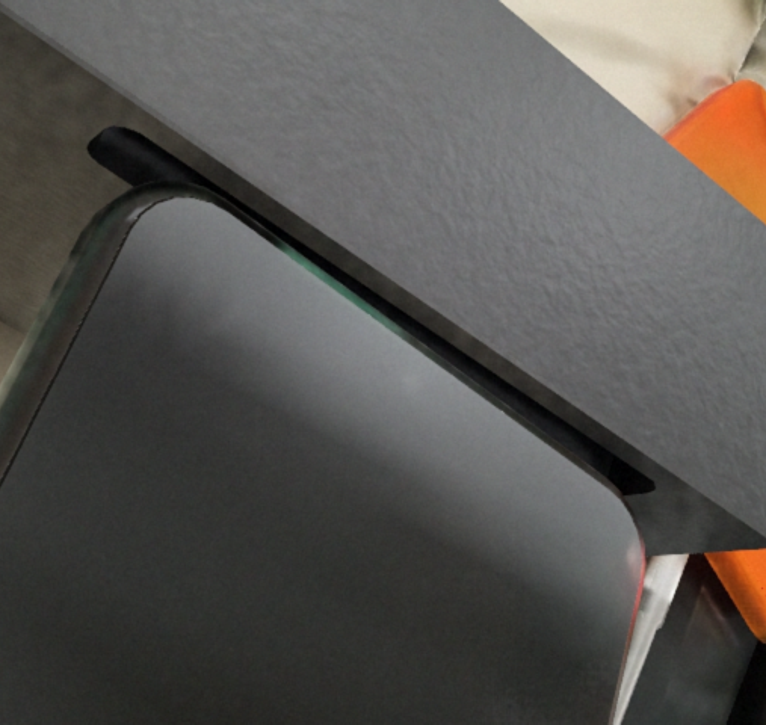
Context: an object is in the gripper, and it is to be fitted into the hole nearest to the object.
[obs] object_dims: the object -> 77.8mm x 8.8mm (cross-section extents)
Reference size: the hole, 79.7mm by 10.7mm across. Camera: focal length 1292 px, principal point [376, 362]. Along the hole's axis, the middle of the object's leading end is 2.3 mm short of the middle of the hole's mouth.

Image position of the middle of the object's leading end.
[416, 354]
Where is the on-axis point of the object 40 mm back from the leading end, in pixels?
[298, 693]
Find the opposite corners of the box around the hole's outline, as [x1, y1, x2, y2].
[89, 128, 647, 493]
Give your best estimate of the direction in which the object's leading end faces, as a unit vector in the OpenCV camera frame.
[0.30, -0.82, 0.49]
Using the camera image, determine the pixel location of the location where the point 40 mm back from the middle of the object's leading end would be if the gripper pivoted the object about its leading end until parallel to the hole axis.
[283, 696]
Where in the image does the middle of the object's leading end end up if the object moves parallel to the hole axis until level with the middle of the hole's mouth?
[422, 337]
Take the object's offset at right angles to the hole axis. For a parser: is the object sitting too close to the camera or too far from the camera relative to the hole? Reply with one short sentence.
It is too close to the camera.
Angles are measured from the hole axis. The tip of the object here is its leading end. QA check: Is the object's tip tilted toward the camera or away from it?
The tip is tilted 5° away from the camera.
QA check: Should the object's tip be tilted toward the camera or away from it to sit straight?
The tip should be tilted 5° toward the camera.
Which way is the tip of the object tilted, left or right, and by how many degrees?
Left, 2 degrees
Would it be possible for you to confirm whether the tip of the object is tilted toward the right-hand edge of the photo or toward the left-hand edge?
It is tilted toward the left-hand edge.
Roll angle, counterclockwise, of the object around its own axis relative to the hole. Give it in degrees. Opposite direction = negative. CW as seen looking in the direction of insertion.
-2
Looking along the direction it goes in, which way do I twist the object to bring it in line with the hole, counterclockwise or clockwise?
Twist it 2° counterclockwise.
